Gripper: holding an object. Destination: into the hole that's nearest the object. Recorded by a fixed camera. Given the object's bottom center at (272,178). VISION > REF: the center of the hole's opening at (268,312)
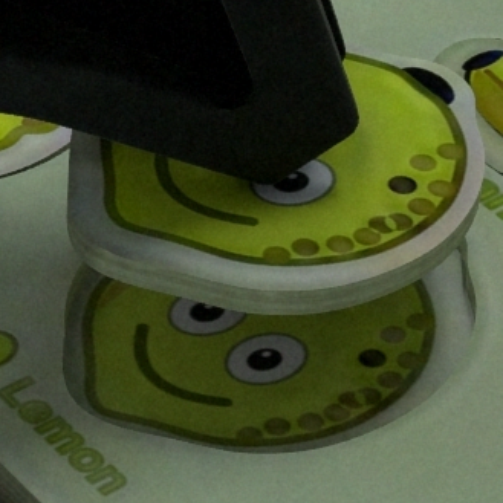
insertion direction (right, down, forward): [0.04, 0.77, 0.64]
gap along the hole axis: 21.6 mm
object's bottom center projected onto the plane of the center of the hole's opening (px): (269,312)
